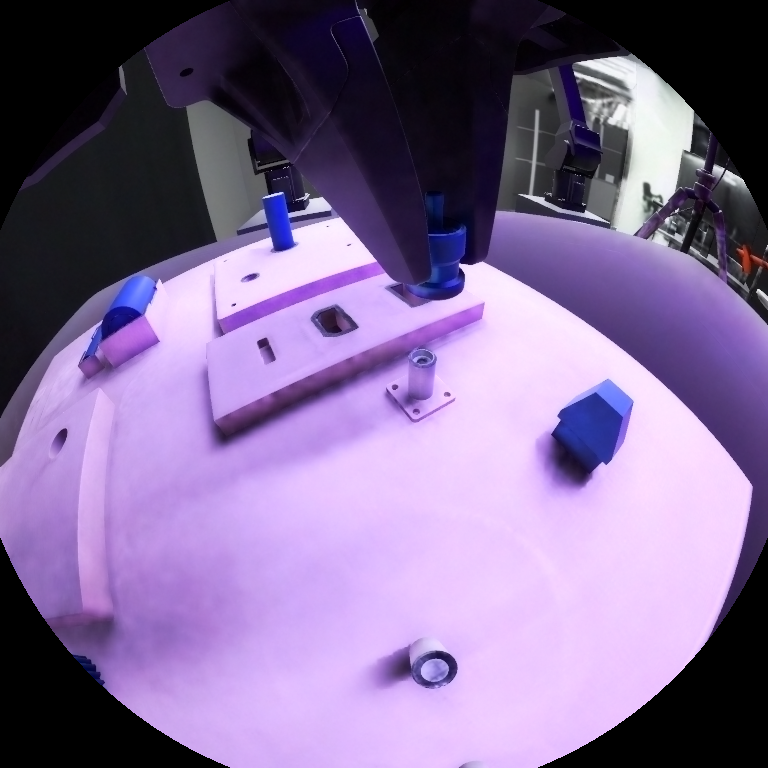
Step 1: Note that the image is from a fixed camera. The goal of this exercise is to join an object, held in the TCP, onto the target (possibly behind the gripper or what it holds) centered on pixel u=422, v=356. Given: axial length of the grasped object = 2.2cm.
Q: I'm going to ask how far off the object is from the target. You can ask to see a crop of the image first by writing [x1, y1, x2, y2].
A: [360, 200, 620, 460]
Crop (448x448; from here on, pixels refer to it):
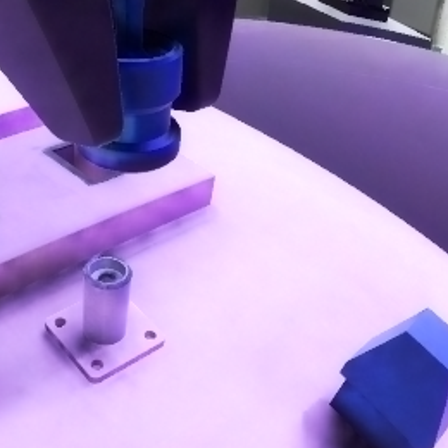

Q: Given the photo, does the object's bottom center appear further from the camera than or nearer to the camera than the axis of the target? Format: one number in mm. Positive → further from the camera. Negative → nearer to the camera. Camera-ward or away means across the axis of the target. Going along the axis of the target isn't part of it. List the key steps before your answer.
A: Bottom at (128, 145), target at (107, 270)
Gap along the axis ≈ 24.8 mm
Pushed straight on, it lands at (120, 280)
Its miss has a component of 9.5 px nearer to the camera
Scale that way ≈ 4.04 px/mm
Offset = 9.5 / 4.04 = 2.4 mm
=> -2.4

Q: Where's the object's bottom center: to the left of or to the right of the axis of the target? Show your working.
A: Bottom at (128, 145), target at (107, 270)
Gap along the axis ≈ 24.8 mm
Pushed straight on, it lands at (120, 280)
Its miss has a component of 13.4 px to the right
Scale that way ≈ 5.97 px/mm
Offset = 13.4 / 5.97 = 2.2 mm
=> right
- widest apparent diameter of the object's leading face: 103 px
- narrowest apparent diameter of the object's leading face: 55 px
